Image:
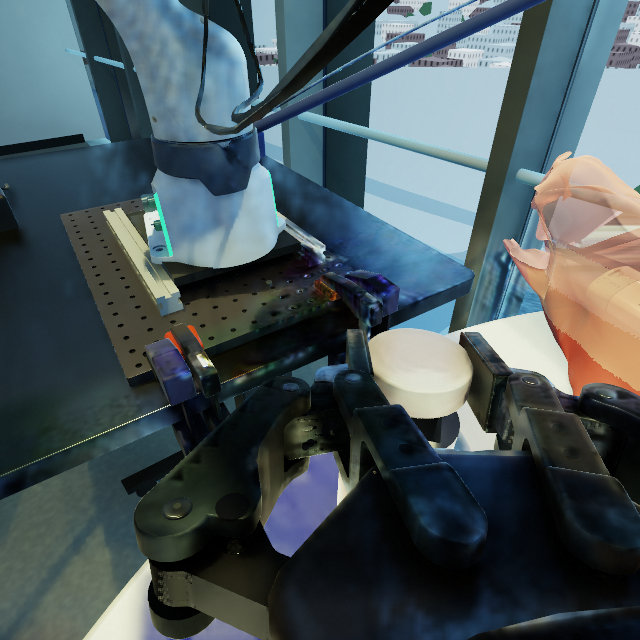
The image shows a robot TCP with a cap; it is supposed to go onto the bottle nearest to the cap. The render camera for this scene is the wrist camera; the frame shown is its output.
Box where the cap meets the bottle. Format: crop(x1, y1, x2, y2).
crop(330, 310, 520, 500)
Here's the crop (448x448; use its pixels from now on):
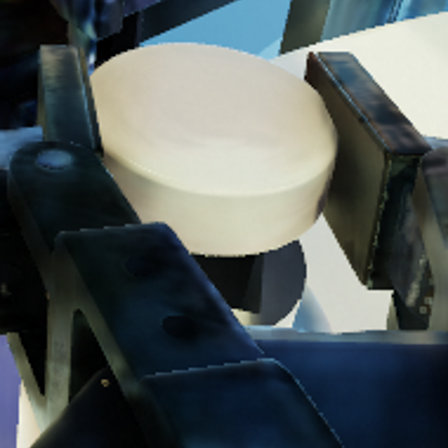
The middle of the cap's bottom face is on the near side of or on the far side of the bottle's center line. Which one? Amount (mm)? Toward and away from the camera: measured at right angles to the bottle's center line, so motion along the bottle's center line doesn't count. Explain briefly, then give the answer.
Leading end at [197, 170], bottle at [198, 249]
Gap along the axis ≈ 14.1 mm
Pushed straight on, it lands at [185, 228]
Its miss has a component of 17.0 px to the far side
Scale that way ≈ 4.48 px/mm
Offset = 17.0 / 4.48 = 3.8 mm
Final answer: far side, 3.8 mm
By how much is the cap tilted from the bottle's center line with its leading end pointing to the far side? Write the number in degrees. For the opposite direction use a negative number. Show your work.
If it were straight, the cap would be seen about 46° from end-on
It's seen about 52° from end-on
Its top leans 52 - 46 = 6° to the far side, so its leading end points to the near side
Final answer: -6
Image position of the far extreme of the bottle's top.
[213, 176]
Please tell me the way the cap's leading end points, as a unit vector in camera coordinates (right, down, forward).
[-0.02, 0.86, 0.51]
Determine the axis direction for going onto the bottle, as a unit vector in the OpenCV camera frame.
[-0.01, 0.79, 0.61]
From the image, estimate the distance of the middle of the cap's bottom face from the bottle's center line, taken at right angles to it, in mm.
4.8 mm
